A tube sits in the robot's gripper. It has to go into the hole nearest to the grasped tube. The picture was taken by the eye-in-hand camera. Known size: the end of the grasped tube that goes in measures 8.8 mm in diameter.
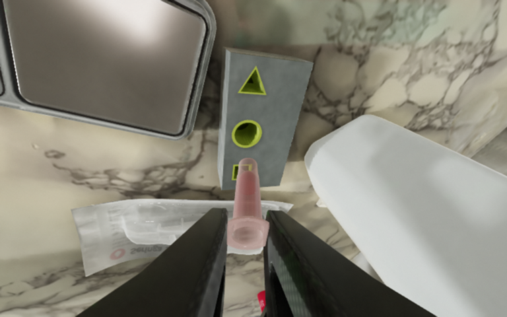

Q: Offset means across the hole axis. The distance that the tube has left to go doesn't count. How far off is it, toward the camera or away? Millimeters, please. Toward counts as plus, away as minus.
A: -2 mm
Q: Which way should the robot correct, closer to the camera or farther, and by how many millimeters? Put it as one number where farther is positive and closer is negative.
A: -2 mm
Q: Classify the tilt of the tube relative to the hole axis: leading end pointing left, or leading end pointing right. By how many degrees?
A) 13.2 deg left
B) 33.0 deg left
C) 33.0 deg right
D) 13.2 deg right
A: D
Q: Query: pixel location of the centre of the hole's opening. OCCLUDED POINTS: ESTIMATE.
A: [247, 134]
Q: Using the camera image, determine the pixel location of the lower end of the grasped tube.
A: [248, 165]
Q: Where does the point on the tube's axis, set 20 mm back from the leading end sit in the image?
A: [247, 201]
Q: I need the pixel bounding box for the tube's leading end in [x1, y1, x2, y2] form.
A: [238, 157, 257, 172]
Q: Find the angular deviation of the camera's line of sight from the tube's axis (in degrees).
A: 37.8
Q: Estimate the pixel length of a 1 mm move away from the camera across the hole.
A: 1.8
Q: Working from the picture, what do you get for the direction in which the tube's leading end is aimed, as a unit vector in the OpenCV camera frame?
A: [-0.02, -0.58, 0.81]
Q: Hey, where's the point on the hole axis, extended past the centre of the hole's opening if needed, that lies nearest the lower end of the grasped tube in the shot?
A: [258, 156]
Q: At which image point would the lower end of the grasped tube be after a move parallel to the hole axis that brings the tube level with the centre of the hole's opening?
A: [238, 142]
